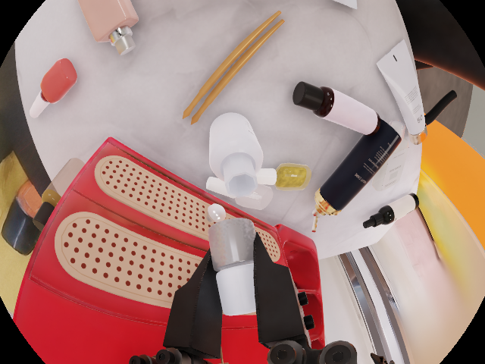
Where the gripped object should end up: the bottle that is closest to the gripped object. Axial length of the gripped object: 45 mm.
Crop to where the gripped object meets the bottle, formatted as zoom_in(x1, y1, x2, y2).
zoom_in(110, 114, 360, 364)
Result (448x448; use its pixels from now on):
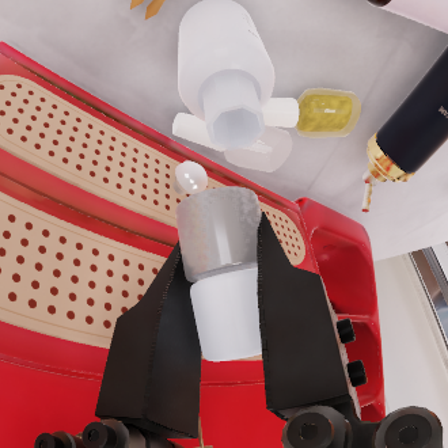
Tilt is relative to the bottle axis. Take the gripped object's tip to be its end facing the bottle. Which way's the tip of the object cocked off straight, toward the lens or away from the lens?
Toward
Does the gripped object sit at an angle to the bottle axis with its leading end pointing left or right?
Left
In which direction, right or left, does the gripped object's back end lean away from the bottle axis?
Right
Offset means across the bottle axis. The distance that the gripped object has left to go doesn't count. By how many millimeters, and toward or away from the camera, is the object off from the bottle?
8.5 mm away from the camera.
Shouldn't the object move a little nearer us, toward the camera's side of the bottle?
Yes
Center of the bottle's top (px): (236, 128)
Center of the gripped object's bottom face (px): (215, 203)
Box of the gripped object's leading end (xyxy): [174, 184, 256, 218]
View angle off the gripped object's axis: 69°
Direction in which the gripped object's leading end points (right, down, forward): [-0.21, -0.80, 0.56]
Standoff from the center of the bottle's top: 22.4 mm
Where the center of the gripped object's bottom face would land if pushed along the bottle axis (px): (209, 151)
